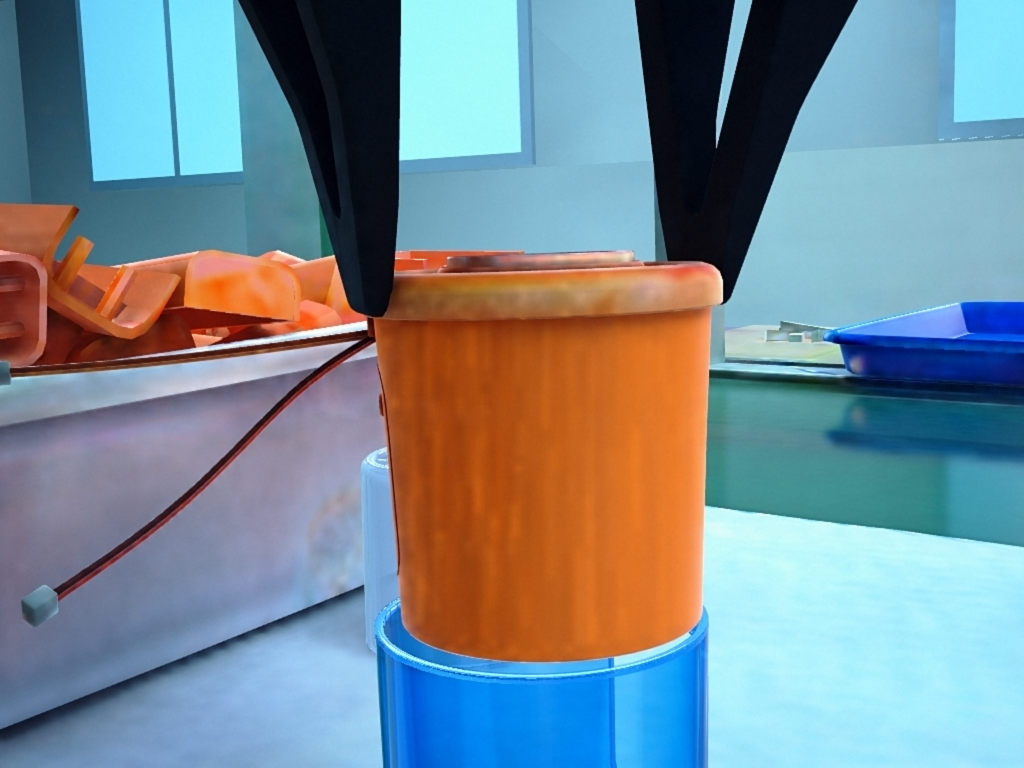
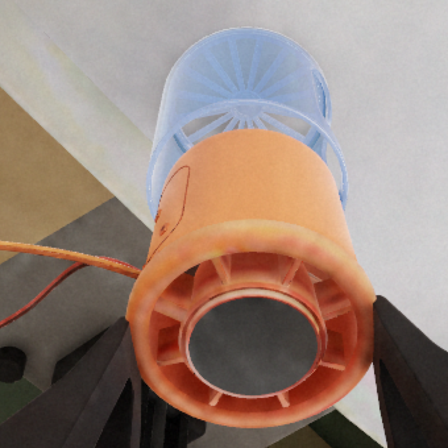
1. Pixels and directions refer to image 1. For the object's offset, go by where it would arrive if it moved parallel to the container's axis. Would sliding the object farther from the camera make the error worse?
No
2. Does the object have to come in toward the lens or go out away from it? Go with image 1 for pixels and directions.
out
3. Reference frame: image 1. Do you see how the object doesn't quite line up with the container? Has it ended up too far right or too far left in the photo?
It's ended up too far right.
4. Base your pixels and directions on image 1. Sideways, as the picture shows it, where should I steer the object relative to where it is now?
Further left
